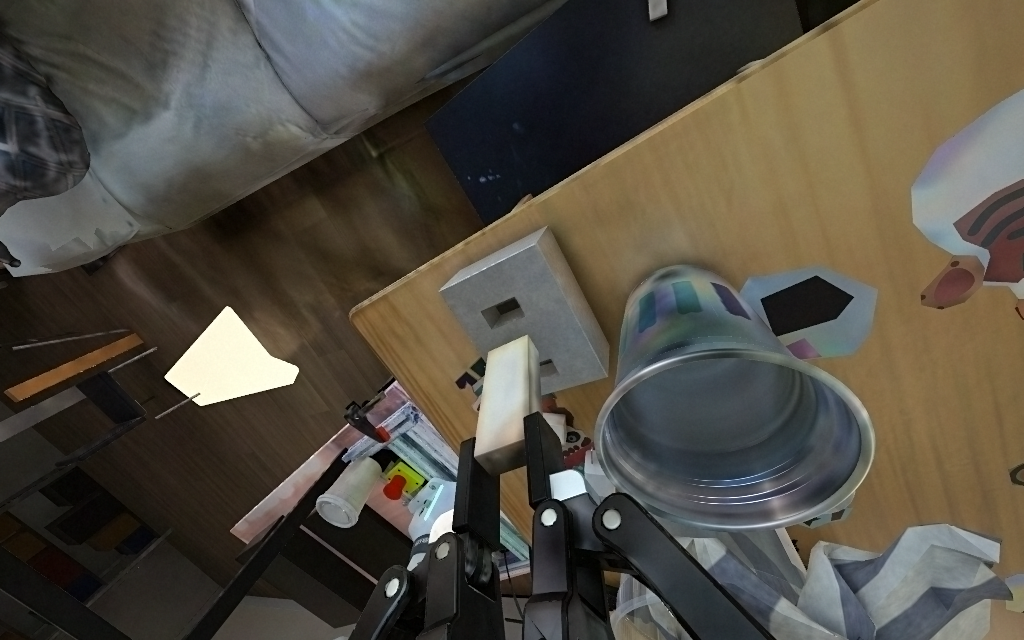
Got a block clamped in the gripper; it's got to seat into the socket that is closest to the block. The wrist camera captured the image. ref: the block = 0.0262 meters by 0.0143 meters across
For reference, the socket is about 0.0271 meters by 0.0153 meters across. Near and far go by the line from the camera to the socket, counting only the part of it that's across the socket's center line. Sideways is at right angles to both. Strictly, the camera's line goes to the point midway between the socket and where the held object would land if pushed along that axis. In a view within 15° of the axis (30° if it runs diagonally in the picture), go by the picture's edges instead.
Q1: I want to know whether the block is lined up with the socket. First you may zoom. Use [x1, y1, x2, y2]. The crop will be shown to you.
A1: [360, 240, 650, 530]
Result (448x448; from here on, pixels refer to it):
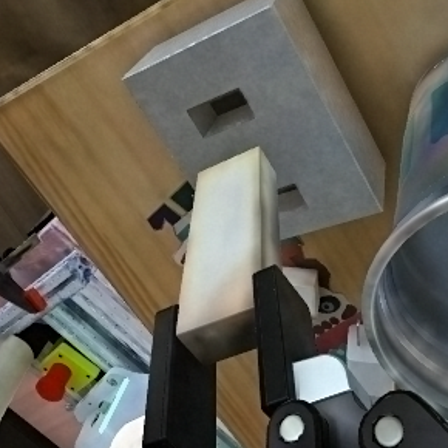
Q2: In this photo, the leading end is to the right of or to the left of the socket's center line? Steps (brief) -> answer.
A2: Leading end at (237, 173), socket at (220, 114)
Gap along the axis ≈ 29.8 mm
Pushed straight in, it lands at (254, 134)
Its miss has a component of 39.7 px to the right
Scale that way ≈ 2.37 px/mm
Offset = 39.7 / 2.37 = 16.8 mm
=> right
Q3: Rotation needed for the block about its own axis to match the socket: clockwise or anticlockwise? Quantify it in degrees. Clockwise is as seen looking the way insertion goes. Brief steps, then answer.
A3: Across its leading end, its midline runs from (206, 186) to (268, 159)
Matched to the socket, that would run from (207, 187) to (267, 158)
So it's rolled about 2° clockwise
=> 2° anticlockwise
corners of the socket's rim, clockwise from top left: (185, 110), (238, 87), (256, 118), (203, 139)
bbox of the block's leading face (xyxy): [197, 145, 276, 199]
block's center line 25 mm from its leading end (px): (235, 215)
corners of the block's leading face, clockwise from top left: (197, 172), (259, 145), (276, 173), (216, 199)
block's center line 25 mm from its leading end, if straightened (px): (218, 213)
